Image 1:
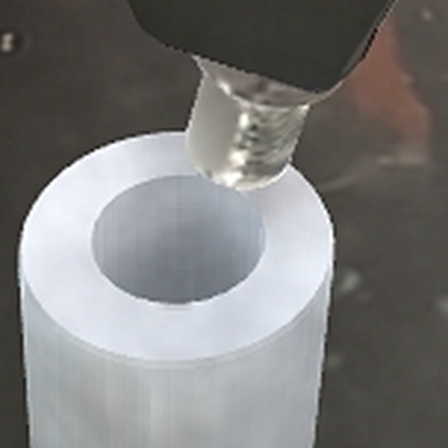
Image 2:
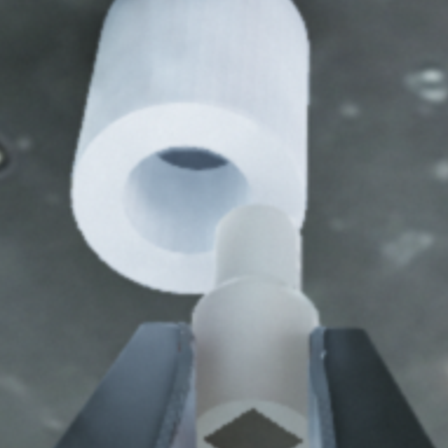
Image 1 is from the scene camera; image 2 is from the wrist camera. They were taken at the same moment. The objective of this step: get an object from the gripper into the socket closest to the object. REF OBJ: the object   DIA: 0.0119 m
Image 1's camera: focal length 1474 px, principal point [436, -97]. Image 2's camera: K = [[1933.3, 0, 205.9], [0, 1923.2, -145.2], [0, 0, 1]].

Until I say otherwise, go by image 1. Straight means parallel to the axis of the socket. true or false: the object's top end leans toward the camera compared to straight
true

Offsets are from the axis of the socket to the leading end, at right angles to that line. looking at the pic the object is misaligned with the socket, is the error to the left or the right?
to the right

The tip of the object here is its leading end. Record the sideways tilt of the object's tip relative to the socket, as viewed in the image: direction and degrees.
Left, 10°

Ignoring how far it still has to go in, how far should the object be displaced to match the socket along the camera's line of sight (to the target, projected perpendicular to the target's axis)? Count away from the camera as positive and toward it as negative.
-6.0 mm

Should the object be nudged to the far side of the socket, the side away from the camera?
No
